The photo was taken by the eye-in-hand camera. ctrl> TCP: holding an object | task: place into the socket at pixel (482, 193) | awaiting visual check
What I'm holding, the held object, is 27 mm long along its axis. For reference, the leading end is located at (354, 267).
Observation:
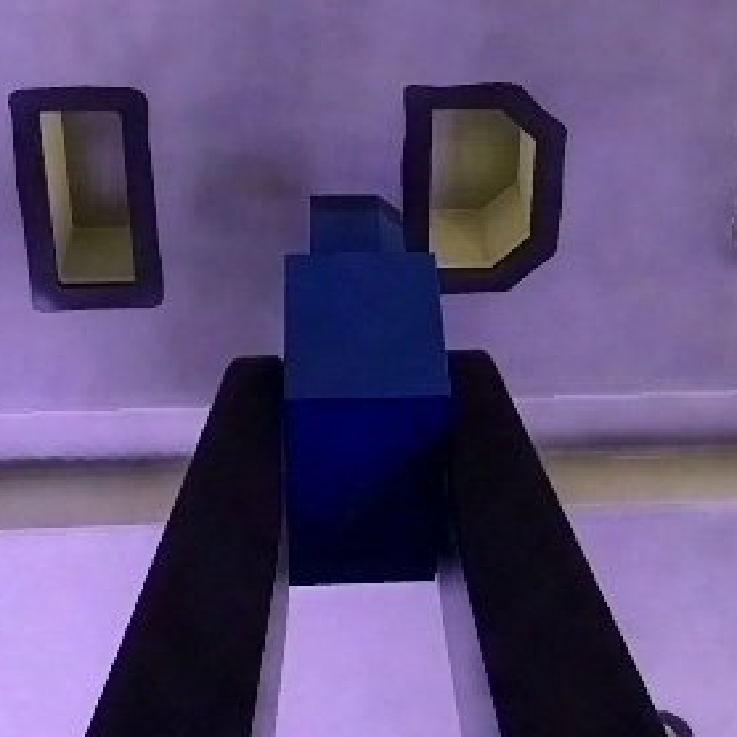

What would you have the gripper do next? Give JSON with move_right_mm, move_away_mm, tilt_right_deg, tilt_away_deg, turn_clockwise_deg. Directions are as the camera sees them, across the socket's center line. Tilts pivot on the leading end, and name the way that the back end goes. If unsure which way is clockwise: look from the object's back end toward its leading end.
{"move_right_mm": 12.4, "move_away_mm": 0.9, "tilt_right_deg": 0, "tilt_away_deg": -6, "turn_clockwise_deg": 0}
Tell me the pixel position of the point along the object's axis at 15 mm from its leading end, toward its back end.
(359, 386)
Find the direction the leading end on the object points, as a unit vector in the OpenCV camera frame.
[-0.12, -0.59, 0.80]
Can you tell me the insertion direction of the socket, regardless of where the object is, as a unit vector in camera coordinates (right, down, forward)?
[-0.11, -0.50, 0.86]
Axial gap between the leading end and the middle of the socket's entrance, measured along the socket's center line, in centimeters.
1.17 cm
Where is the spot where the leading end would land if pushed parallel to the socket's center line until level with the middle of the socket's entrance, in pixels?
(351, 198)
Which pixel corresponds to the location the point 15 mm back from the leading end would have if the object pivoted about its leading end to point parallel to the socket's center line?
(357, 371)
